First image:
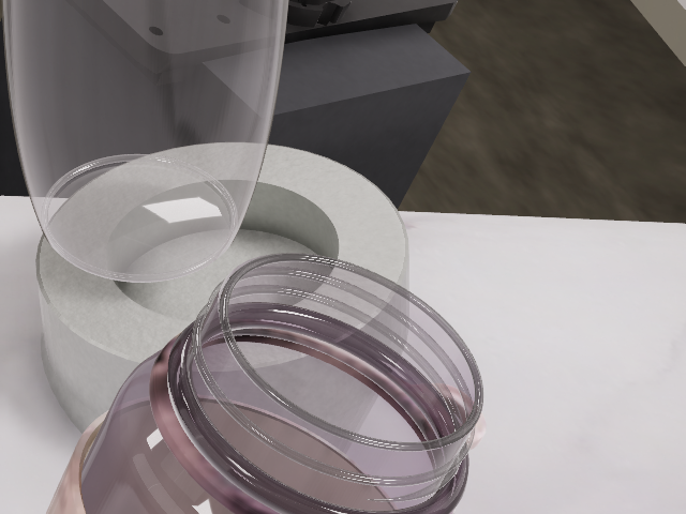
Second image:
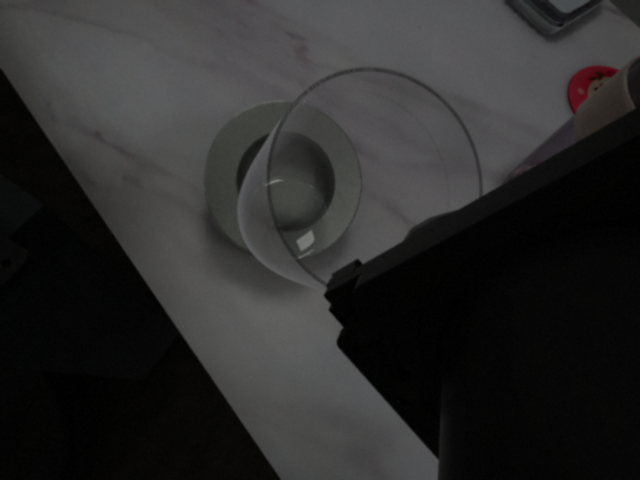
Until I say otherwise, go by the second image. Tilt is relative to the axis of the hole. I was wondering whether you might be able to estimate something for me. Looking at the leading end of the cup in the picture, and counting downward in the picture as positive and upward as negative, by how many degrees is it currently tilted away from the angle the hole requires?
+5.6°
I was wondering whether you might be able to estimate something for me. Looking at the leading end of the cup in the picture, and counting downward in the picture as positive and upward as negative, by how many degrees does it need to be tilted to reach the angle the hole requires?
-5.6°
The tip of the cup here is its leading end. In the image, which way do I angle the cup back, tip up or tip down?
Tip up
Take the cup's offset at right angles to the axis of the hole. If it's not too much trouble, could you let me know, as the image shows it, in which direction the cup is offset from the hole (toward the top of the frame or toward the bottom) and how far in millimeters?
Toward the bottom of the frame, 26.6 mm
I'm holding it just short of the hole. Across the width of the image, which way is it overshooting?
To the left.
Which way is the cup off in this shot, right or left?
It's off to the left.
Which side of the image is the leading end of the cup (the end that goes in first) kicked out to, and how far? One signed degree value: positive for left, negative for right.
1.6°
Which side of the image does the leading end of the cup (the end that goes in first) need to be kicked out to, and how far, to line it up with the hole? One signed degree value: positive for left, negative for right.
-1.6°
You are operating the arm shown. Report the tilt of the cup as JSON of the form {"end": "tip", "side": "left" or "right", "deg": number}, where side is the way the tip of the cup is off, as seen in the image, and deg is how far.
{"end": "tip", "side": "left", "deg": 1.6}
